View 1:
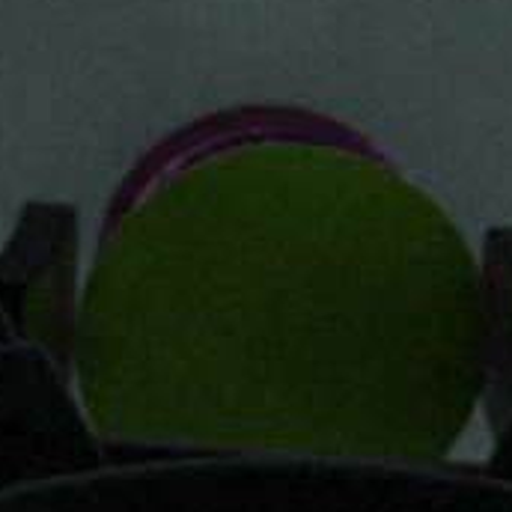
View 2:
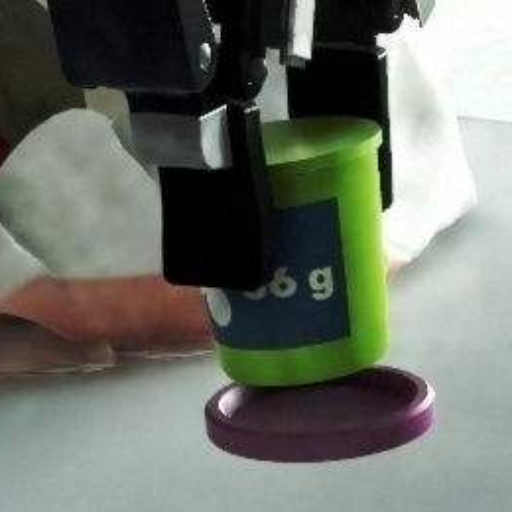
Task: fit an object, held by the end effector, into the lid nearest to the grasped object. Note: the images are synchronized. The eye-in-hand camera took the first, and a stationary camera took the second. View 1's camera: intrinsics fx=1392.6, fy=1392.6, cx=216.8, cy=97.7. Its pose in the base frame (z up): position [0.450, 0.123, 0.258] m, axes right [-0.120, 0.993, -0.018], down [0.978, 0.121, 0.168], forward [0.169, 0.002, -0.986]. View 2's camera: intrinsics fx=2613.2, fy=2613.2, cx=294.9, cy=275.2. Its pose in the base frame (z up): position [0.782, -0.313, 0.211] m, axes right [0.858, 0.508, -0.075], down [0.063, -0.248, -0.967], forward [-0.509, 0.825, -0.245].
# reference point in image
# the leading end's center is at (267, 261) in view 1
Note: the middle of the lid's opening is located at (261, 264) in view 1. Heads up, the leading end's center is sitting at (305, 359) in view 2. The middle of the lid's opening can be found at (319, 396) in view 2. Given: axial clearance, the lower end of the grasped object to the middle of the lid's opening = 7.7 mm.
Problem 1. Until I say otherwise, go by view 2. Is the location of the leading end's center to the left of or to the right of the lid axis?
Left
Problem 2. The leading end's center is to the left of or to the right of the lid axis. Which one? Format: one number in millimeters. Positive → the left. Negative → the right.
2
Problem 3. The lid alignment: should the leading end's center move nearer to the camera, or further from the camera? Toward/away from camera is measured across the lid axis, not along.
Nearer
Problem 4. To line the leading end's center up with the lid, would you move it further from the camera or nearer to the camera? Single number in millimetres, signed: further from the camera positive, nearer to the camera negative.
-2
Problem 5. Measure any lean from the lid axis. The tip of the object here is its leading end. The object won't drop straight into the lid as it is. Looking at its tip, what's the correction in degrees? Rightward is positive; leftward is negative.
-4°
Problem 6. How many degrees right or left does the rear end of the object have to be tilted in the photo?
4° right.
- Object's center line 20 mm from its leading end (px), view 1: (267, 294)
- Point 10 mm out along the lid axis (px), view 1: (262, 284)
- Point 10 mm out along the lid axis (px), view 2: (315, 350)
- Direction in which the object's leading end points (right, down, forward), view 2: [0.14, 0.96, 0.23]
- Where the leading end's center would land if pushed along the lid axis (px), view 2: (308, 394)
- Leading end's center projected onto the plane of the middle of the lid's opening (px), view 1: (266, 247)
